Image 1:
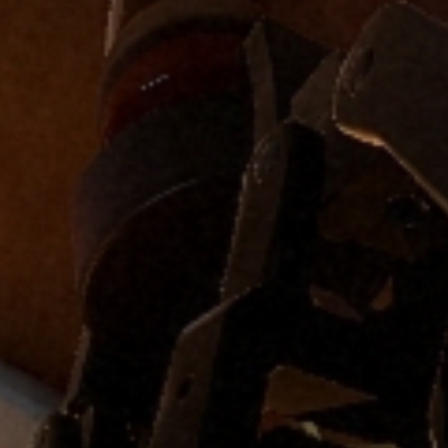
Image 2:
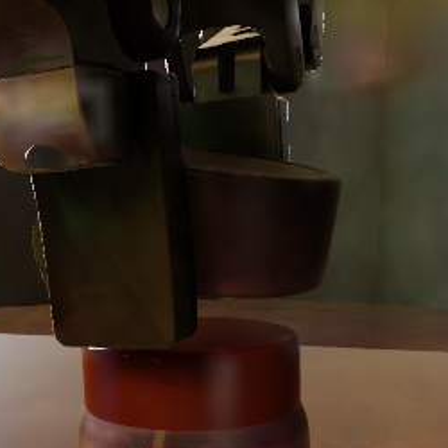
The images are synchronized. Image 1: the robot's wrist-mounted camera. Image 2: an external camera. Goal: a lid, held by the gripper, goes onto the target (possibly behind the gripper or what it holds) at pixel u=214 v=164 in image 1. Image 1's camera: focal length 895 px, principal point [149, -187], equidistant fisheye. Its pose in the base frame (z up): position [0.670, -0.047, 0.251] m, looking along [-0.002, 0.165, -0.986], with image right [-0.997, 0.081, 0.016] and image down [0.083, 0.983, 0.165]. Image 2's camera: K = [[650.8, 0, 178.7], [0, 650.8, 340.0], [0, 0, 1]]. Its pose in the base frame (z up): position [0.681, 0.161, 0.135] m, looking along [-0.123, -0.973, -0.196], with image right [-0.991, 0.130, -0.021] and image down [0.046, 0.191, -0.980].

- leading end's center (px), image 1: [221, 204]
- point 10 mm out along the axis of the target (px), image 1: [219, 194]
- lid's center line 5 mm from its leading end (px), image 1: [227, 224]
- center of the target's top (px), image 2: [189, 330]
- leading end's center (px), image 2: [188, 260]
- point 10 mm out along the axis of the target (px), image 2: [188, 278]
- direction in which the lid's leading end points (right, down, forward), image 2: [-0.11, 0.93, 0.34]
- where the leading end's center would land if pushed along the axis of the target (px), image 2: [189, 330]
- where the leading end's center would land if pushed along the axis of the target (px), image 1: [214, 163]
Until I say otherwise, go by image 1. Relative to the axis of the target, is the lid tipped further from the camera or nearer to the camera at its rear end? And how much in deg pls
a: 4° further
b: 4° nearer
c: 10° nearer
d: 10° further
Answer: d
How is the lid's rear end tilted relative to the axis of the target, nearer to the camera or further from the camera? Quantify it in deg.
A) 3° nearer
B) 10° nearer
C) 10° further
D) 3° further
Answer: C
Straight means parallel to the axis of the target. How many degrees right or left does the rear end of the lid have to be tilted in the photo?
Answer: 6° left.
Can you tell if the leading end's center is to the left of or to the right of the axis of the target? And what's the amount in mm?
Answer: 0.0 mm
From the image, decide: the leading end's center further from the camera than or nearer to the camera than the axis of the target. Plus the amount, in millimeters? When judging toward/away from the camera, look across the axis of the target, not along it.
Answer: 0.2 mm nearer
